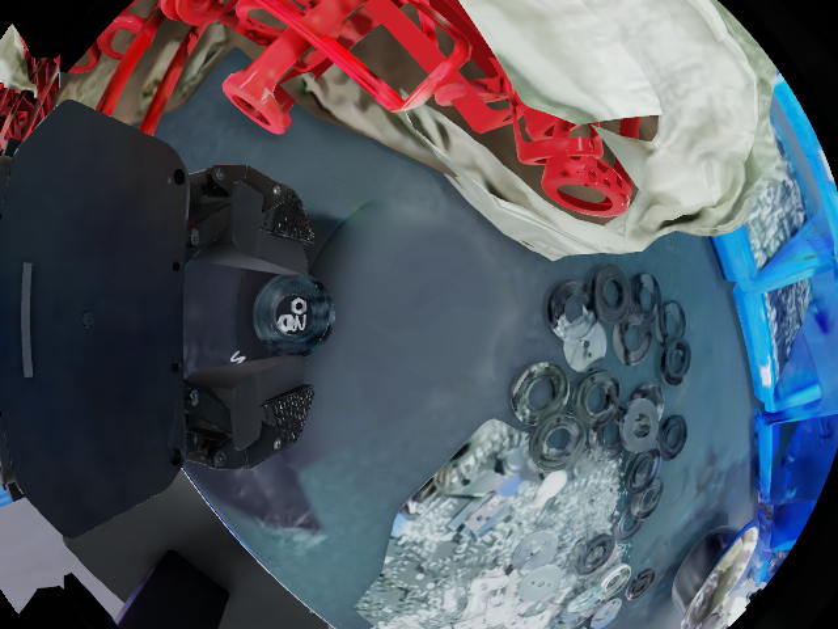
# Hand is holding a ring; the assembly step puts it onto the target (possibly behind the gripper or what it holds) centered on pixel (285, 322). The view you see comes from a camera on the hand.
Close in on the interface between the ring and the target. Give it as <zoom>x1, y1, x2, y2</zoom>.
<zoom>210, 230, 360, 380</zoom>
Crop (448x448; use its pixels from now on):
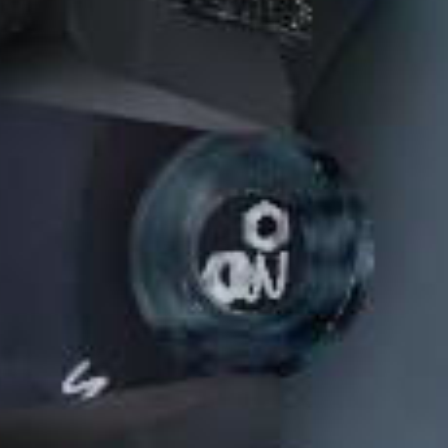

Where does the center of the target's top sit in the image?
(227, 274)

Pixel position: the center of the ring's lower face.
(253, 253)

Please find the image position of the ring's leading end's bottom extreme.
(254, 377)

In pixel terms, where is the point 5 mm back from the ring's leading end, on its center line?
(247, 252)

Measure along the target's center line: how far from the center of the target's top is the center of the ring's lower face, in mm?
Can't tell exactly when looking along the axis: probably 0 to 19 mm. A look from the side would settle it.

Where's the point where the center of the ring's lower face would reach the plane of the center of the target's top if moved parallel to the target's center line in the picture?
(256, 253)

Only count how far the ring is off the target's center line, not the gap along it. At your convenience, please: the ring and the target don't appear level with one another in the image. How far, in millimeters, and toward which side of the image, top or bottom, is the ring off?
Toward the top, 4 mm

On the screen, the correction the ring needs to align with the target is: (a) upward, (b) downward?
(b) downward
